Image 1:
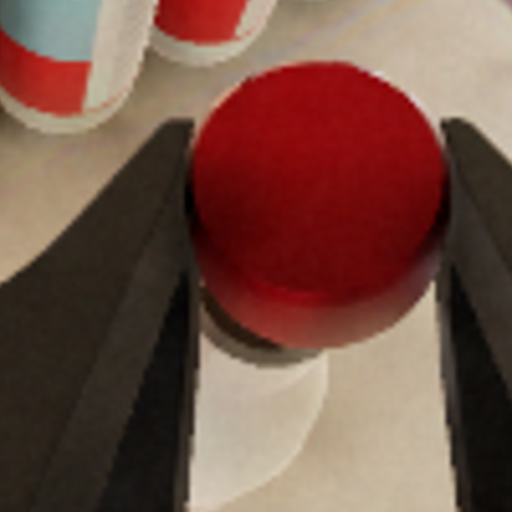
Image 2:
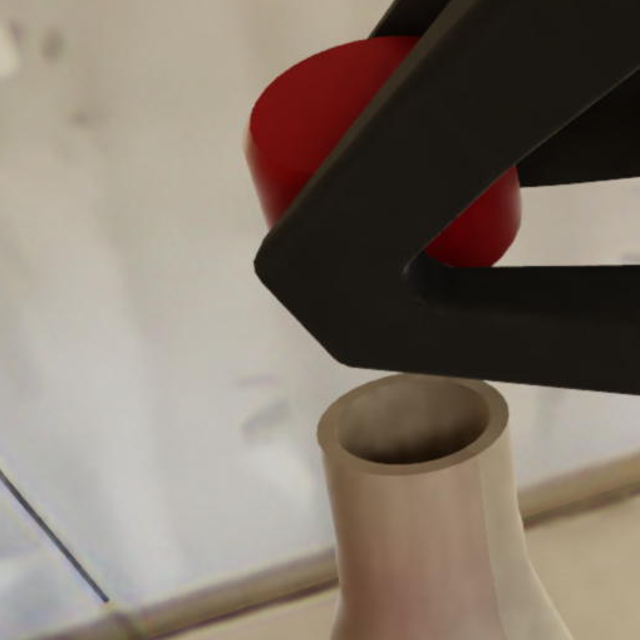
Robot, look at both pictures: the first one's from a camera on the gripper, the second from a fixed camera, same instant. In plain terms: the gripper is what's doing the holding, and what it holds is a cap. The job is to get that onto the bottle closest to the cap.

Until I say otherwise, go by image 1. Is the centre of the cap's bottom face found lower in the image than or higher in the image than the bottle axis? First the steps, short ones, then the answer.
Leading end at (318, 228), bottle at (269, 280)
Gap along the axis ≈ 23.5 mm
Pushed straight on, it lands at (268, 293)
Its miss has a component of 12.3 px toward the bottom of the picture
Scale that way ≈ 8.07 px/mm
Offset = 12.3 / 8.07 = 1.5 mm
So: lower
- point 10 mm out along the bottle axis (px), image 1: (288, 255)
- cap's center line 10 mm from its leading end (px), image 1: (317, 191)
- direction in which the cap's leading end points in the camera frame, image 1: [-0.03, 0.52, 0.85]
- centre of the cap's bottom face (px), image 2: (398, 223)
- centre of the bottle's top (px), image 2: (412, 420)
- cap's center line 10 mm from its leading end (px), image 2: (377, 140)
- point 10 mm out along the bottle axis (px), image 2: (401, 340)
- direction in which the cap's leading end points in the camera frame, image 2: [0.13, 0.68, 0.72]
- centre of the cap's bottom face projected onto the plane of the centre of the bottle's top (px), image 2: (425, 421)
